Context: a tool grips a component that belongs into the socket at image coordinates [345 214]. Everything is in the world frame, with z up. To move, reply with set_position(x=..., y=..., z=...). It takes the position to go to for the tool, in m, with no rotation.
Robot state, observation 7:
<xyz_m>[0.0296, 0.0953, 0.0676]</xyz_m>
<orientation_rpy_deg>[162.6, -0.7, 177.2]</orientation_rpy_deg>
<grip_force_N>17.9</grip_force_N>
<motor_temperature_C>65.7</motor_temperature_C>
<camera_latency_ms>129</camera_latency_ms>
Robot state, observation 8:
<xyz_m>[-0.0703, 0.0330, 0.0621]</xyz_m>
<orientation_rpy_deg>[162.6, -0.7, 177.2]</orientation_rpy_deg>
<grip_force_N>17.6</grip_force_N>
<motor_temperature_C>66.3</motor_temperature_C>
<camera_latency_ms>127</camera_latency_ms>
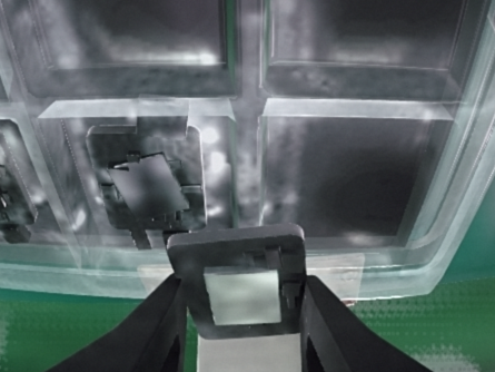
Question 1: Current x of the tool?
-0.0703 m

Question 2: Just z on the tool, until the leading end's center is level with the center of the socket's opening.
set_position(x=-0.0703, y=0.0330, z=0.0421)

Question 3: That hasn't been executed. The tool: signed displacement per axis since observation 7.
[-0.0999, -0.0623, -0.0055]

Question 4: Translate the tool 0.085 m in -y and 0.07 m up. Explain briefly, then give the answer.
Now at [-0.0703, 0.0330, 0.0621]
Move by [0.0000, -0.0850, 0.0700]
x: -0.0703 + 0.0000 = -0.0703
y: 0.0330 - 0.0850 = -0.0520
z: 0.0621 + 0.0700 = 0.1321
Final answer: set_position(x=-0.0703, y=-0.0520, z=0.1321)

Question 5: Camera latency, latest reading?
127 ms
